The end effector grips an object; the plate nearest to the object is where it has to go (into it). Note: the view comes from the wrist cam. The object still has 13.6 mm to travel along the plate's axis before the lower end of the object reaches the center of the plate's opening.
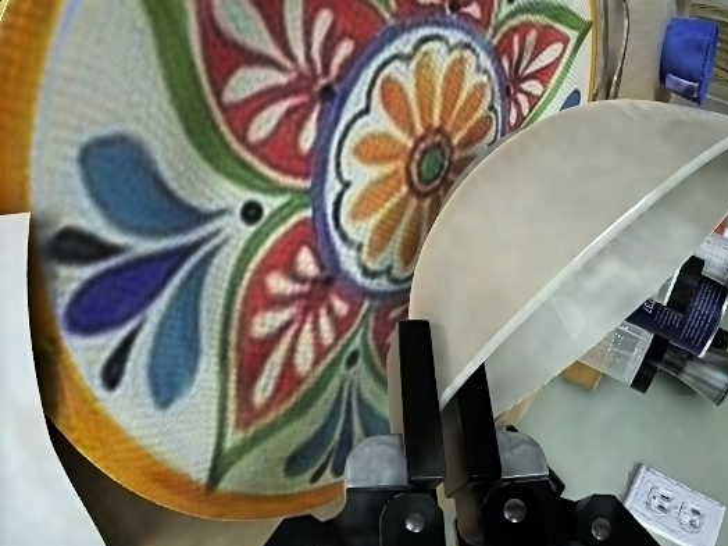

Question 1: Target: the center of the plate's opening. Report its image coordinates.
(454, 176)

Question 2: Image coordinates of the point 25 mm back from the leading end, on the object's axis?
(553, 241)

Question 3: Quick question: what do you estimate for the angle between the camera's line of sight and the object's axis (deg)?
64

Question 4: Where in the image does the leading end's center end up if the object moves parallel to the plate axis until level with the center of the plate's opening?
(473, 181)

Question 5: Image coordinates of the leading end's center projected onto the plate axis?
(489, 186)

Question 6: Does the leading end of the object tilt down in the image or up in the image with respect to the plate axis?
Up

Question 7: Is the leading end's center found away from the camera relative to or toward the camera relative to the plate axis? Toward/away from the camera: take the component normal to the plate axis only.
Away

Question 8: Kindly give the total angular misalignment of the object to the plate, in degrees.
26
